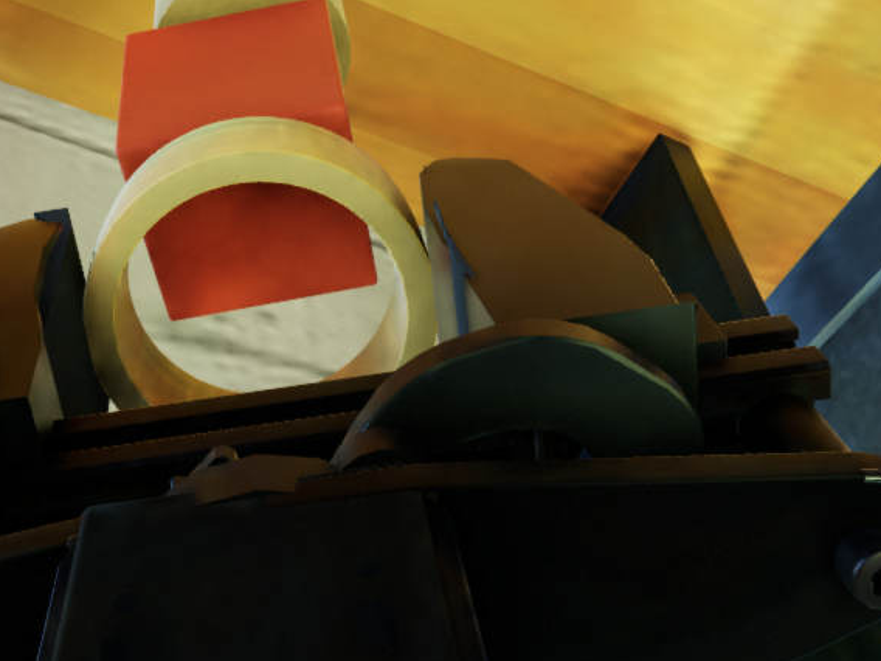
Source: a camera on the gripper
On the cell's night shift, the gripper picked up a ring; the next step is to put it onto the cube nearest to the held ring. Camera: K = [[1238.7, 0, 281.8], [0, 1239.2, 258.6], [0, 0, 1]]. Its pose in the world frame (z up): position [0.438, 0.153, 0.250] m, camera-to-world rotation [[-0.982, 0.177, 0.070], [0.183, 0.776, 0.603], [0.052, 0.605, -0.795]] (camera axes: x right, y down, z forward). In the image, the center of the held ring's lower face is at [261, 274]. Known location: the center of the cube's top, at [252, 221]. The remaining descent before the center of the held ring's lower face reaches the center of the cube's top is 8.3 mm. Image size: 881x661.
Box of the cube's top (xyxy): [112, 103, 380, 325]
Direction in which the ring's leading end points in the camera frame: [-0.02, -0.36, 0.93]
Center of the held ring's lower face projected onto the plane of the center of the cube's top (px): [258, 235]

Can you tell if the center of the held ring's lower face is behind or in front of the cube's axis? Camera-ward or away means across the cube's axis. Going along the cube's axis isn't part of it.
Behind

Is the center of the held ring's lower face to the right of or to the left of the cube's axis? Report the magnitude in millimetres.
0.7 mm right

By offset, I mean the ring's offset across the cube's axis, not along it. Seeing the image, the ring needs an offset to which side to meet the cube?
The left

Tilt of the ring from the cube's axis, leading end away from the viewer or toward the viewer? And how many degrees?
16° away

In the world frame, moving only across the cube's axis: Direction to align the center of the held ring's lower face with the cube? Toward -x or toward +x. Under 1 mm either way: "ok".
ok

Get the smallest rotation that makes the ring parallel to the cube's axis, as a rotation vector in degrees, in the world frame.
[-16, 1, 0]

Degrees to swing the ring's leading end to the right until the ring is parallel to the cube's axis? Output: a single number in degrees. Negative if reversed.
-1

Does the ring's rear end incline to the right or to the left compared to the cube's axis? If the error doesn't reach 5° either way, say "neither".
neither

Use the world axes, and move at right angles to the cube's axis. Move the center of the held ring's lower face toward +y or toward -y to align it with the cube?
-y

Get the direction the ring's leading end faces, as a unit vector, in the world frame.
[0.02, 0.28, -0.96]

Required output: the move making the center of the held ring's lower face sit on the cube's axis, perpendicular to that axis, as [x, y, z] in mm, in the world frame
[0.3, -2.3, 0.0]
